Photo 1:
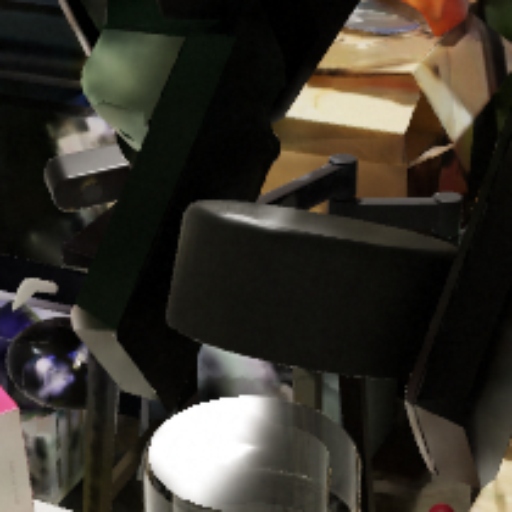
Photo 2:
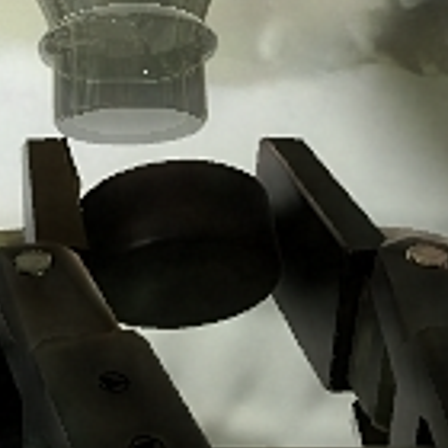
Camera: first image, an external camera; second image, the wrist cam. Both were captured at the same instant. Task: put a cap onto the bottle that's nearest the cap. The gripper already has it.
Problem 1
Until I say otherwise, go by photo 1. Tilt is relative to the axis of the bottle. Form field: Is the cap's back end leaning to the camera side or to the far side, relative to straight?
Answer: The back end leans 18.1° to the far side.
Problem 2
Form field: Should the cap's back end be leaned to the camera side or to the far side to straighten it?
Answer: The back end should be leaned 18.1° to the camera side.
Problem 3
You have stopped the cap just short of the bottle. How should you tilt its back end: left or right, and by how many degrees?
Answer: Left, 10.1°
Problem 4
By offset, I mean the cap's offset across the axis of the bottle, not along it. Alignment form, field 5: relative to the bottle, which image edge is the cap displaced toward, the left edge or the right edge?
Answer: Right edge
